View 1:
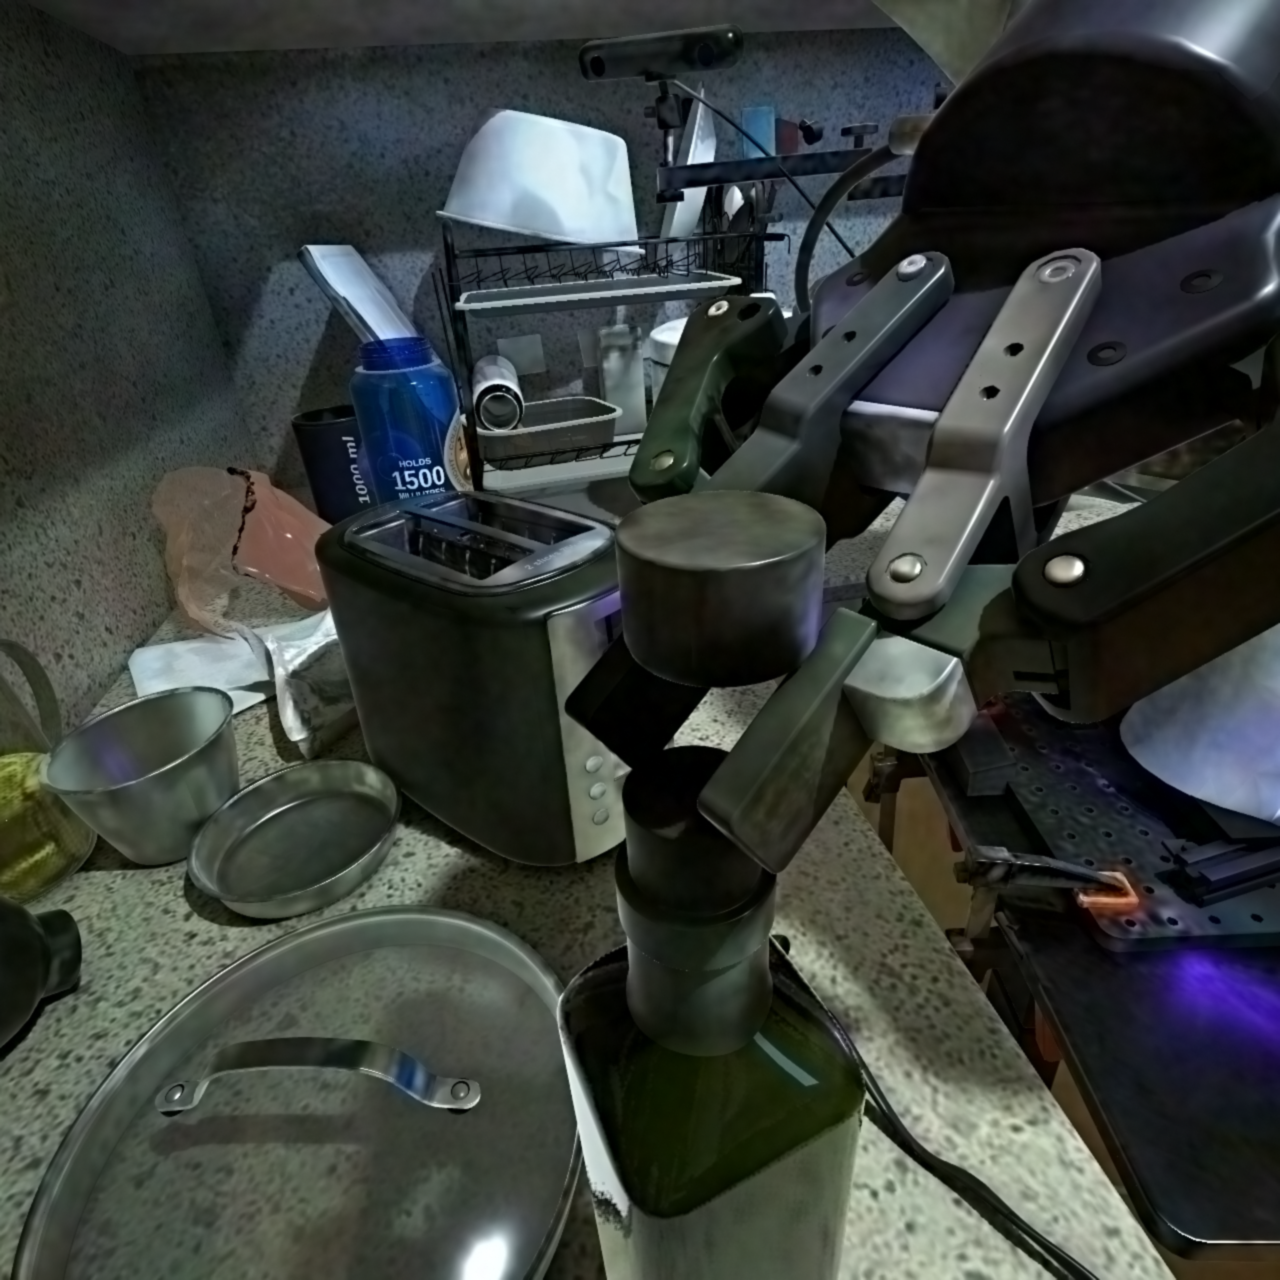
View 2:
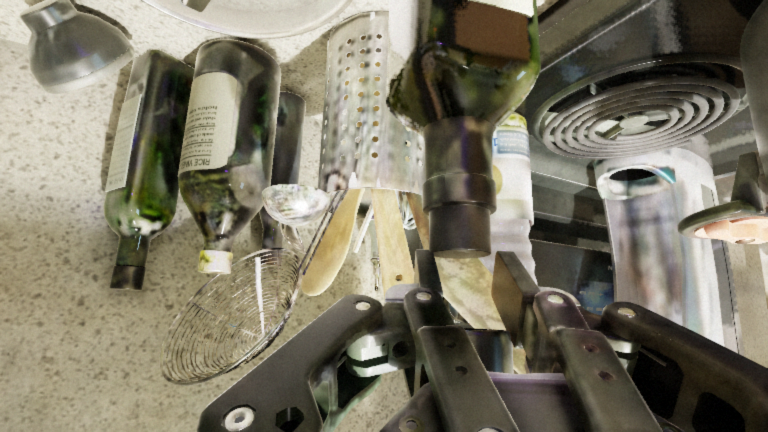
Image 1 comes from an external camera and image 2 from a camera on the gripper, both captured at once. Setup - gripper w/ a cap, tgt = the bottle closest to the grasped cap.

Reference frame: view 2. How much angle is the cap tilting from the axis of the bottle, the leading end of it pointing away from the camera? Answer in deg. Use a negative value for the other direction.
0
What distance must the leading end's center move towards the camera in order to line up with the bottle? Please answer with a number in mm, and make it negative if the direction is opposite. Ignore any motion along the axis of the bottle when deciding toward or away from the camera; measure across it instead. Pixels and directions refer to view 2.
-5
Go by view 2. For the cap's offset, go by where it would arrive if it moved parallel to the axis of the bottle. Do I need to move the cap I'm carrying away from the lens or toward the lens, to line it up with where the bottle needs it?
I need to move it away from the lens.
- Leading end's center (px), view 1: [720, 637]
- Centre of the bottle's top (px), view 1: [692, 787]
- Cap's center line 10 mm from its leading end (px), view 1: [719, 579]
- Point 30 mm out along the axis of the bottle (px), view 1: [686, 637]
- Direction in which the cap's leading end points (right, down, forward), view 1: [0.07, 0.87, 0.49]
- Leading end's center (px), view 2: [469, 329]
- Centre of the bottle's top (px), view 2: [459, 254]
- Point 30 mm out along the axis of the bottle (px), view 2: [461, 332]
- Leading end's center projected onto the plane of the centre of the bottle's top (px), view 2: [467, 252]
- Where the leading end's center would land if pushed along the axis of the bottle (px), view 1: [722, 779]
